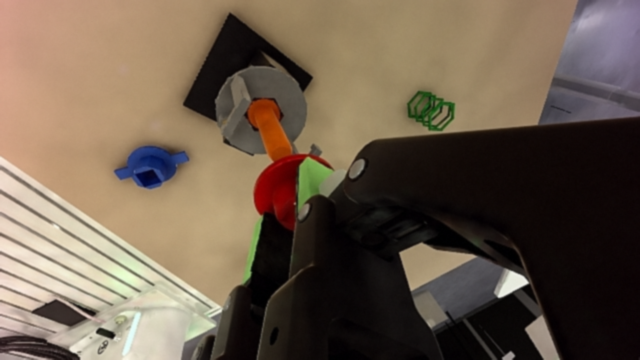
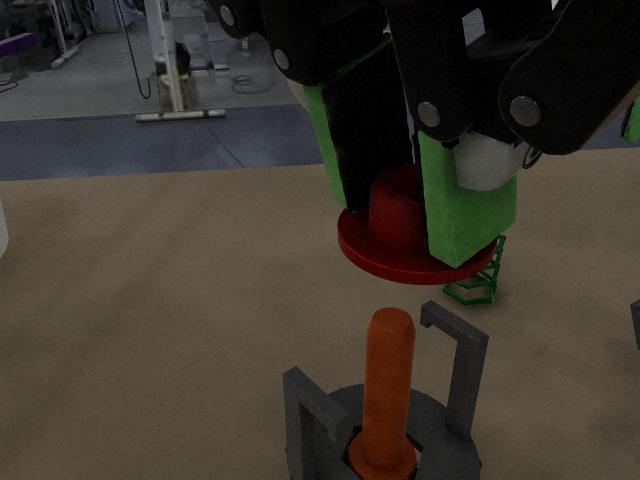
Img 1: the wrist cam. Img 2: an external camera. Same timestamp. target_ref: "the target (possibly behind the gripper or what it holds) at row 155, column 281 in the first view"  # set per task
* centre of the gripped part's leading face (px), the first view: (296, 190)
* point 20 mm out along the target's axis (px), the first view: (290, 175)
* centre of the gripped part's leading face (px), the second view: (415, 237)
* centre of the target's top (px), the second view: (391, 318)
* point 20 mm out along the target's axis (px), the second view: (395, 260)
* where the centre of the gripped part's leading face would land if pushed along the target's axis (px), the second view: (407, 317)
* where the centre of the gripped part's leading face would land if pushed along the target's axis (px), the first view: (284, 161)
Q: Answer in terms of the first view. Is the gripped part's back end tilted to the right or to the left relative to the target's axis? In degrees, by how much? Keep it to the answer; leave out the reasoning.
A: left, 2°
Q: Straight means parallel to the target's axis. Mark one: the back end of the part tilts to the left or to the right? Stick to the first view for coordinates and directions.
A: left
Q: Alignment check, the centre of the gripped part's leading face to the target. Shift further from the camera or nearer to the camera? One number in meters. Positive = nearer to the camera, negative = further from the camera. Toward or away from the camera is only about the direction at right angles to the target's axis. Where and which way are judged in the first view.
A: +0.0046
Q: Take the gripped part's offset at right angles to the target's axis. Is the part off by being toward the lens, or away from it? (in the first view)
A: Away from the lens, 4.6 mm.
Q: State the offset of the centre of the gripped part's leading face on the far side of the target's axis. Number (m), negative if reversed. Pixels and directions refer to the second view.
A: +0.0011
